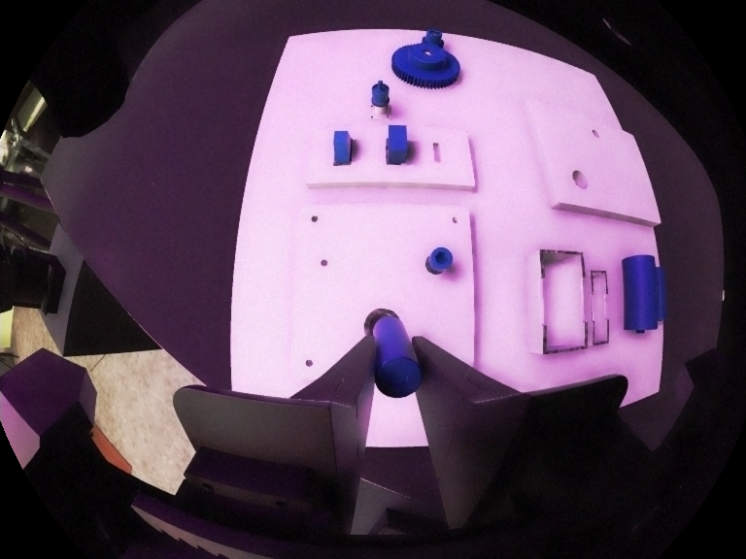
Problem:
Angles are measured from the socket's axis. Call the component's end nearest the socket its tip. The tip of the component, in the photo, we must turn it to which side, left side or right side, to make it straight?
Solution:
right

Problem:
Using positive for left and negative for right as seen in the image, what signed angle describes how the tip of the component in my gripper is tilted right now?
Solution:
1.7°

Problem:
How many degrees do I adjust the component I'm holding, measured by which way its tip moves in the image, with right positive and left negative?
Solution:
1.7°

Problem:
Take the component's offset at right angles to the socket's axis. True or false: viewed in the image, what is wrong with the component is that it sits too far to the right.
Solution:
True

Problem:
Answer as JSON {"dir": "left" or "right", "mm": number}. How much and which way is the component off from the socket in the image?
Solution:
{"dir": "right", "mm": 3}

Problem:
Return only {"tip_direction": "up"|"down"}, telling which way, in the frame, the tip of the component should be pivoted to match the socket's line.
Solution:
{"tip_direction": "down"}
